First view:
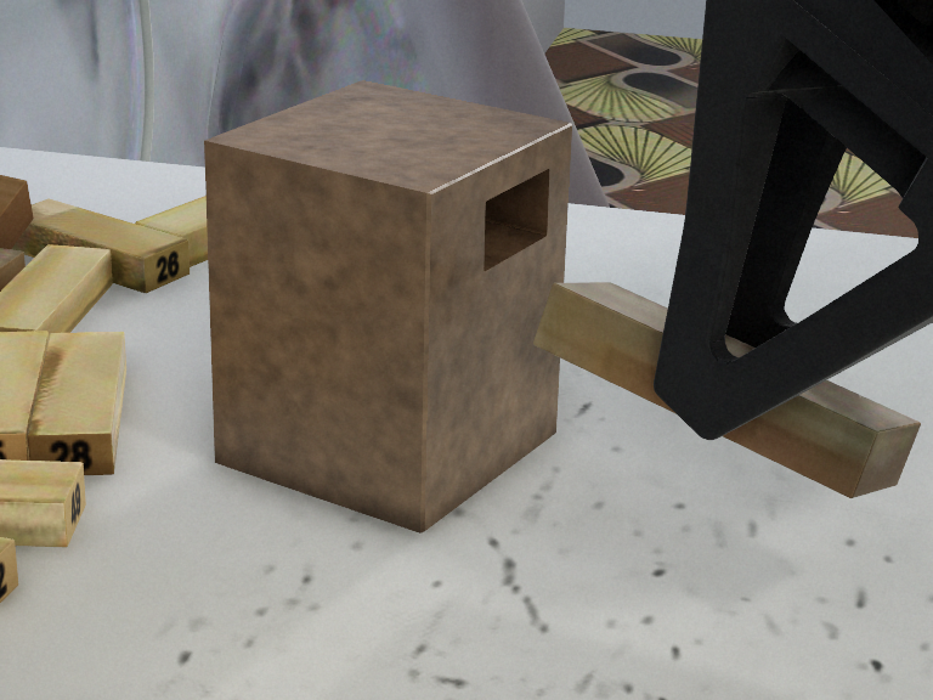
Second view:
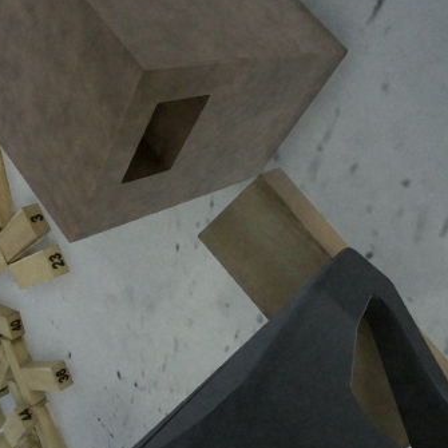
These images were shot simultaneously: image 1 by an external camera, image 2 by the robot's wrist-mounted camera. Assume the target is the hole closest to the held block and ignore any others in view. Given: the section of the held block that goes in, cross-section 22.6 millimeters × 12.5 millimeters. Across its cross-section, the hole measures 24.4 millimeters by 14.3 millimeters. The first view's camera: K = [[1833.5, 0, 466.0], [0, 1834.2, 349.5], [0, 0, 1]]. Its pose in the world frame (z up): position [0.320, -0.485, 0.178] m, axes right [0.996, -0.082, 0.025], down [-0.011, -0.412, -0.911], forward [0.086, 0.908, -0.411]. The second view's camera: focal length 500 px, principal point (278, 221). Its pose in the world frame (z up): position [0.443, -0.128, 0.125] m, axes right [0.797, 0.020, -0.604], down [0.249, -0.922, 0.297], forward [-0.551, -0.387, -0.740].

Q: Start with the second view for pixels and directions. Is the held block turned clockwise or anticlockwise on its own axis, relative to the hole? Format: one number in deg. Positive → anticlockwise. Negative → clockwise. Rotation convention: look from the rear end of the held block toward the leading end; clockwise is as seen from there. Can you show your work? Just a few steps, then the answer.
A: Across its leading end, its midline runs from (208, 229) to (270, 169)
Matched to the hole, that would run from (215, 225) to (263, 172)
So it's rolled about 17° clockwise
So: -17

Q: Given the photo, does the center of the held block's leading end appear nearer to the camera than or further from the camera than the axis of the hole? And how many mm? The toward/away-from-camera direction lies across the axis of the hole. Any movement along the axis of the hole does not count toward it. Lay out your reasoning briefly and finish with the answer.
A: The second view: leading end at (238, 200), hole at (164, 140)
The first view: leading end at (571, 312), hole at (517, 219)
Let g be the gap along the axis, d the offset away from the second view's camera, and s the offset to the right in the second view
s ≈ 4.3 mm
In the second view it looks 21.1 mm out along the axis: 0.89 g + 0.46 d - 0.01 s = 21.1
In the first view it looks 14.7 mm across the axis (down is positive): 0.93 d + 0.36 s = 14.7
Solving: g = 16.4 mm, d = 14.1 mm
So: further, 14.1 mm

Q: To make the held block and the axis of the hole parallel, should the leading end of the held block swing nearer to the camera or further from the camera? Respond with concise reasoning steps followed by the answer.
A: If it were straight, the held block would be seen about 73° from end-on
It's seen about 82° from end-on
Its rear end leans 82 - 73 = 9° further from the camera, so its leading end points nearer to the camera
So: further

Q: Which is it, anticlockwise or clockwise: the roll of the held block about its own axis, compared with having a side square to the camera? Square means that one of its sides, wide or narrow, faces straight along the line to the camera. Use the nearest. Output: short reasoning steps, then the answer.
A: Across its leading end, its midline runs from (208, 229) to (270, 169)
Square to the camera, that would run from (201, 232) to (274, 169)
So it's rolled about 26° anticlockwise
So: anticlockwise

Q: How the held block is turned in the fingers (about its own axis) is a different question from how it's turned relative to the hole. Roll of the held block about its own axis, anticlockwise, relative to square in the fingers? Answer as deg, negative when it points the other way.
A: -6

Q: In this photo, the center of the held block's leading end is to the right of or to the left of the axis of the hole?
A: right

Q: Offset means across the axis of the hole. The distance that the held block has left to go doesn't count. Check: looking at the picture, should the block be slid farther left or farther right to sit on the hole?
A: Farther left

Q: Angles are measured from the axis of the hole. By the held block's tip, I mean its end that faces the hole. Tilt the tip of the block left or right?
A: Right
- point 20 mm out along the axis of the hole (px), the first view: (608, 240)
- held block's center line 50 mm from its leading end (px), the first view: (801, 419)
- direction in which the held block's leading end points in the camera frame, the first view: [-0.78, -0.39, 0.49]
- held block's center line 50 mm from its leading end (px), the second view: (378, 364)
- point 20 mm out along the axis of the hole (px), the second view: (220, 210)
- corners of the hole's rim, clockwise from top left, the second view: (157, 102), (211, 94), (169, 170), (120, 184)
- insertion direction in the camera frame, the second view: [-0.63, -0.75, 0.21]
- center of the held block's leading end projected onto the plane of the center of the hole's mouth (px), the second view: (196, 150)
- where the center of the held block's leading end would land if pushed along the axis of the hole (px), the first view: (497, 292)
